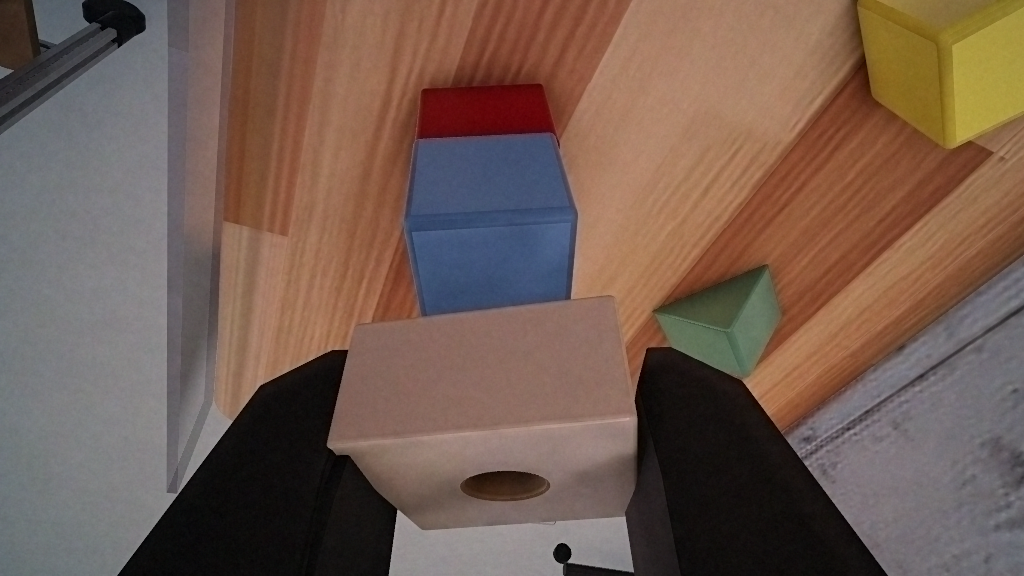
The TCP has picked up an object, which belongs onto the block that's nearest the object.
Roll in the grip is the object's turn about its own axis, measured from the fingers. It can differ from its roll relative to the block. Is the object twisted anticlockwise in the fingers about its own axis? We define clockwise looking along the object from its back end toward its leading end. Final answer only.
Yes
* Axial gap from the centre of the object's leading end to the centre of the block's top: 24 mm

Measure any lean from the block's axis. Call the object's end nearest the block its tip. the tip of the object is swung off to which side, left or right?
right

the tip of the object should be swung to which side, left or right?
left
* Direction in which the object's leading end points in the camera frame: [-0.02, -0.77, 0.63]
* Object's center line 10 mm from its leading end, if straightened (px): (511, 445)
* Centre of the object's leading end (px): (505, 375)

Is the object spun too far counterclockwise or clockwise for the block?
Counterclockwise

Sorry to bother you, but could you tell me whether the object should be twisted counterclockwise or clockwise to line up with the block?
Clockwise

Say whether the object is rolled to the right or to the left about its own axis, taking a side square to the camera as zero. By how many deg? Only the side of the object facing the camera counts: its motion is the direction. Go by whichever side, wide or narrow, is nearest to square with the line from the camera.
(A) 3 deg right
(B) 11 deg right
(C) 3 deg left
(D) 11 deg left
D
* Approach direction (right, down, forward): [-0.08, -0.68, 0.73]
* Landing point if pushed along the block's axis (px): (494, 255)
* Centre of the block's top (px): (498, 345)

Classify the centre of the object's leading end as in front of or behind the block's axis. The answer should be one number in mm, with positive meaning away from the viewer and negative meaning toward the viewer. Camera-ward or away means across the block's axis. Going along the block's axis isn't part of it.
-22

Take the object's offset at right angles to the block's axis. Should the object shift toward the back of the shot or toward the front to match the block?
Toward the back

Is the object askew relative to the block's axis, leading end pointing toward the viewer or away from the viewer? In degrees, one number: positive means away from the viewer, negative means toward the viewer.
-8

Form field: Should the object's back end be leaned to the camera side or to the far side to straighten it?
The back end should be leaned 8° to the camera side.
